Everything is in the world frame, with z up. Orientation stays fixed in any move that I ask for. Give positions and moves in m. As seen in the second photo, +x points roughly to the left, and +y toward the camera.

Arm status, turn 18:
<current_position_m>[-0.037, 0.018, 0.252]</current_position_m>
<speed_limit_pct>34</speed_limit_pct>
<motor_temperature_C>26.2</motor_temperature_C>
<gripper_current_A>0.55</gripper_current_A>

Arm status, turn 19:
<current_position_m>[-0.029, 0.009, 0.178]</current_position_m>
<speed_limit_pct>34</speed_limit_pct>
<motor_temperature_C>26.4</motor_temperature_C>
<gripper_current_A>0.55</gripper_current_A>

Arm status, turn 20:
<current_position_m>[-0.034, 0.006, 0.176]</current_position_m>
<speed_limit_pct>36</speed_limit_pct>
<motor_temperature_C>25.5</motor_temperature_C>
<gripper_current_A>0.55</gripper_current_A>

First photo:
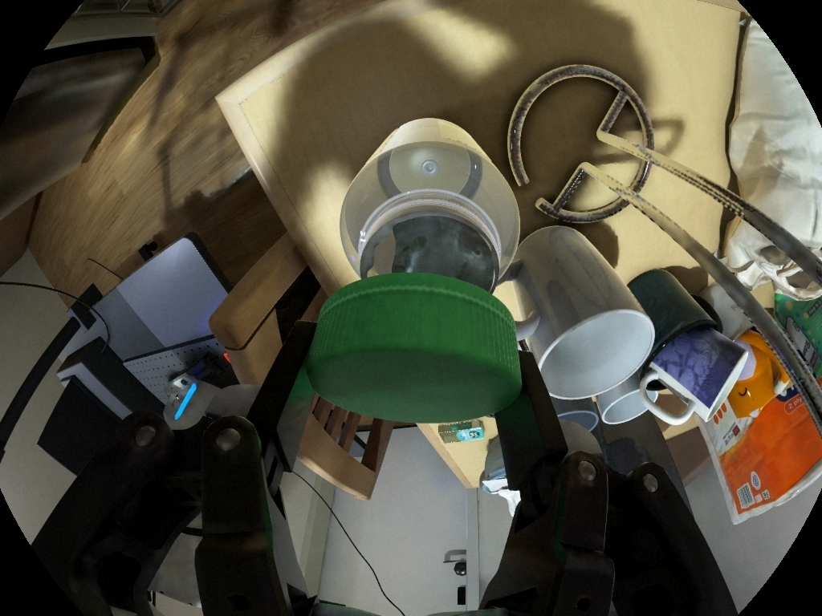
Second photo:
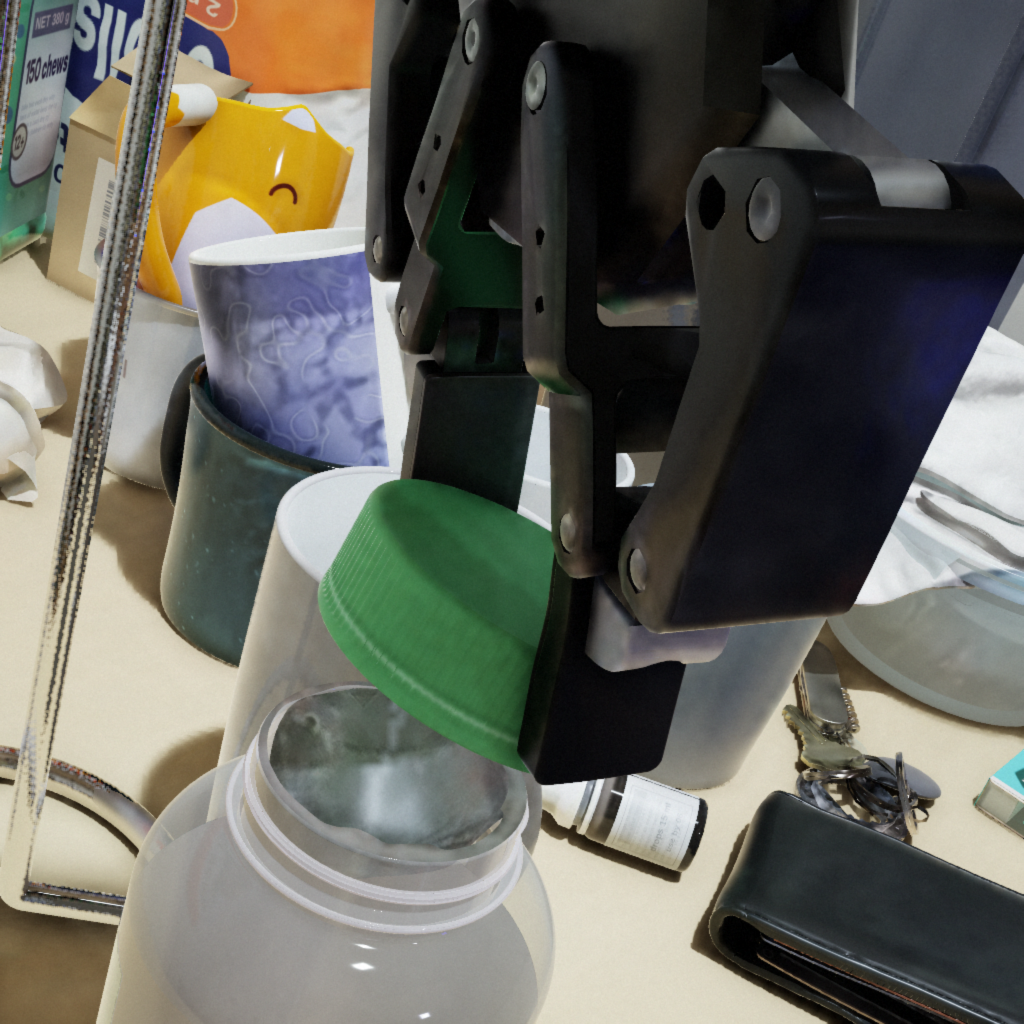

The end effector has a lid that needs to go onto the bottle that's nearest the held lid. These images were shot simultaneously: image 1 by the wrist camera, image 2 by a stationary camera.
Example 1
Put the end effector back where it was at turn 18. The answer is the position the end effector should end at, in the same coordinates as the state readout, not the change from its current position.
[-0.037, 0.018, 0.252]
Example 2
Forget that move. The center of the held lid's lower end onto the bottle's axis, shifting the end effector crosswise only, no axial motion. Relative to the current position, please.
[0.008, 0.001, 0.000]
